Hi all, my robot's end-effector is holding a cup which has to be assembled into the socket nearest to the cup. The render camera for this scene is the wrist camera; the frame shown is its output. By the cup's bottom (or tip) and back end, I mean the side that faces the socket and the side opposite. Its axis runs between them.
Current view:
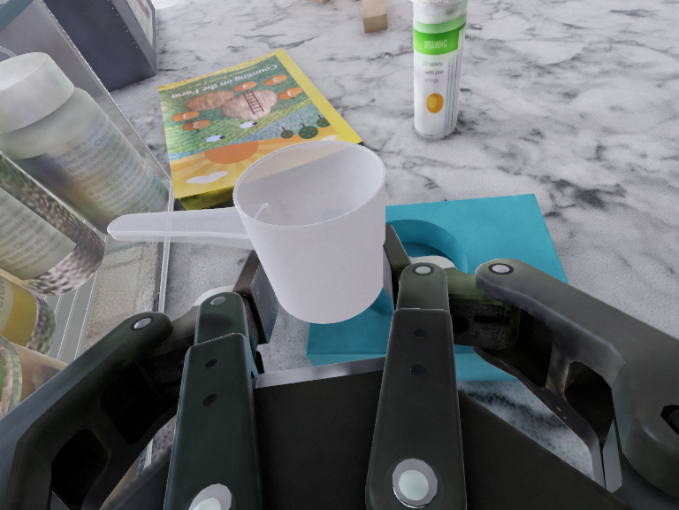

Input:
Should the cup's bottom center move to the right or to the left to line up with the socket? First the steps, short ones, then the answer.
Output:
Bottom at (329, 278), socket at (405, 264)
Gap along the axis ≈ 6.5 mm
Pushed straight in, it lands at (332, 286)
Its miss has a component of 75.3 px to the left
Scale that way ≈ 2.39 px/mm
Offset = 75.3 / 2.39 = 31.5 mm
So: Right
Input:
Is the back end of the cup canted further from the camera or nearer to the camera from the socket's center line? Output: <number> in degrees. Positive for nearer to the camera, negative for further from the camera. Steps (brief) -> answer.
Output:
Bottom at (329, 278)
30 mm back along its center line: (317, 221)
If it were straight, that would be at (311, 231)
The difference has a component of 8.9 px further from the camera
At about 2.21 px/mm, that's 8.9 / 2.21 = 4.0 mm
Its back end leans asin(4.0 / 30) = 8° that way, so its bottom points nearer to the camera
So: -8
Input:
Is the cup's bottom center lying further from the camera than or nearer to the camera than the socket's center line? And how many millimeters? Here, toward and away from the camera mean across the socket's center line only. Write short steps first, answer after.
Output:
Bottom at (329, 278), socket at (405, 264)
Gap along the axis ≈ 6.5 mm
Pushed straight in, it lands at (332, 286)
Its miss has a component of 7.2 px nearer to the camera
Scale that way ≈ 2.02 px/mm
Offset = 7.2 / 2.02 = 3.6 mm
So: 3.6 mm nearer
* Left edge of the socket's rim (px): (347, 275)
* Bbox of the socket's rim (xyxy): [347, 219, 466, 318]
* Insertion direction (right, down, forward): [0.18, 0.57, 0.80]
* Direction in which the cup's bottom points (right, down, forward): [0.12, 0.69, 0.71]
